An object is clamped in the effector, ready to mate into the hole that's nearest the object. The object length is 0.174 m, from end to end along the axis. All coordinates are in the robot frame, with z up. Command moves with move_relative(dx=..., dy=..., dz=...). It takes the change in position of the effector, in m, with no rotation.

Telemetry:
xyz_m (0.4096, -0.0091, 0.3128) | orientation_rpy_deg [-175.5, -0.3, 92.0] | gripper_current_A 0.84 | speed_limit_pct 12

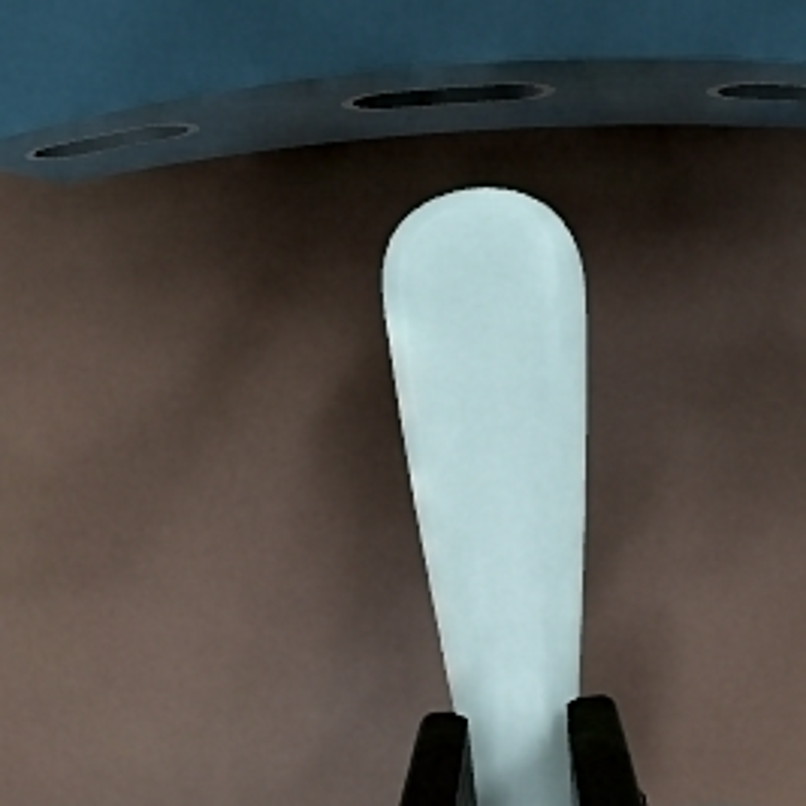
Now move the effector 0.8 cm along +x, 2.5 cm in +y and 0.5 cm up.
move_relative(dx=0.0080, dy=0.0250, dz=0.0050)
